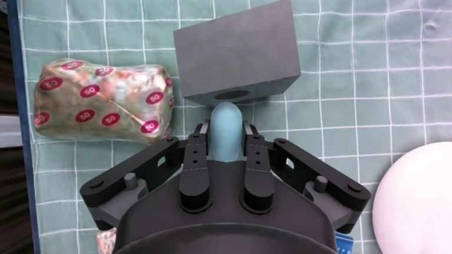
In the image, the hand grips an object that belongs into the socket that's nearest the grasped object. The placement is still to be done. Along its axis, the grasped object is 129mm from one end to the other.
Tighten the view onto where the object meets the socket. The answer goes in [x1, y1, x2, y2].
[170, 80, 280, 190]
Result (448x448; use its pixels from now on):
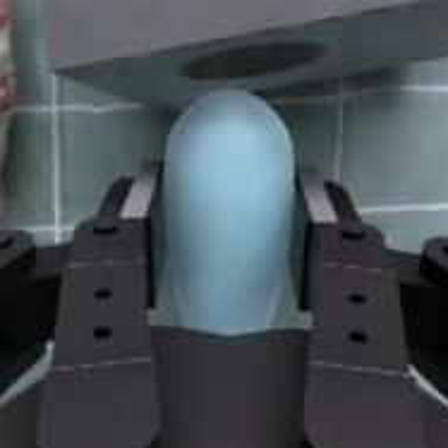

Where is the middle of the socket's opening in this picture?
(253,63)

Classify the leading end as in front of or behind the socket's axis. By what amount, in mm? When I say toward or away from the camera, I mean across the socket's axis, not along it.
Hard to tell from this view: somewhere between 6.0 mm in front and 6.0 mm behind. I'd look again from closer, or from another side.

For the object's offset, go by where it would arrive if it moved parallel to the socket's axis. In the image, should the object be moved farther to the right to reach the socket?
Yes

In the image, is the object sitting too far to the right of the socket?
No

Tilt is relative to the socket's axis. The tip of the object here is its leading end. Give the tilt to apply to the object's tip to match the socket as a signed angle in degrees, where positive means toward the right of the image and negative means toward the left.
-8°

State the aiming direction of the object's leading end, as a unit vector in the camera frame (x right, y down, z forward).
[0.01, -1.00, 0.00]

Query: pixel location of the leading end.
(229,90)

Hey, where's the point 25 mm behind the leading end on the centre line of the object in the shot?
(228,193)

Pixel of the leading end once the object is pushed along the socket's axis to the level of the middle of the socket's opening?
(226,64)

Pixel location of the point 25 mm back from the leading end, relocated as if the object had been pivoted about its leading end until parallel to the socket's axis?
(244,192)
